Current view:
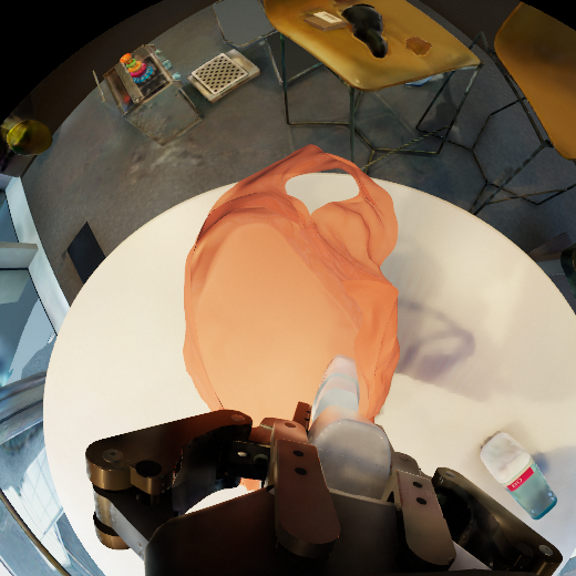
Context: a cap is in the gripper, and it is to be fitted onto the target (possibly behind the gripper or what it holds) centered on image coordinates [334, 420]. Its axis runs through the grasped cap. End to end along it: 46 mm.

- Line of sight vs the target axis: 23 deg
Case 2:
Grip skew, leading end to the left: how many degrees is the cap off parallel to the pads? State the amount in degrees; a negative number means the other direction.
0
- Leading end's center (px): x=333, y=453
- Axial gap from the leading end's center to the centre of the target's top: 40.2 mm
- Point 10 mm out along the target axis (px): x=333, y=427
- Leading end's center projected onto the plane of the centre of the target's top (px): x=335, y=420
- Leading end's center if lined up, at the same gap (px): x=331, y=453
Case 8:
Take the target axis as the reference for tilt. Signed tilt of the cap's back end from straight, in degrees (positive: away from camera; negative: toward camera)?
-14°
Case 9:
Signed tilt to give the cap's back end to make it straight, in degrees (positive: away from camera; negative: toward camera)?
+14°
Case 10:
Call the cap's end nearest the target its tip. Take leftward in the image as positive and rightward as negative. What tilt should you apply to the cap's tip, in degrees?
-5°
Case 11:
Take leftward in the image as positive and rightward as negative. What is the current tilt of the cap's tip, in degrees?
5°
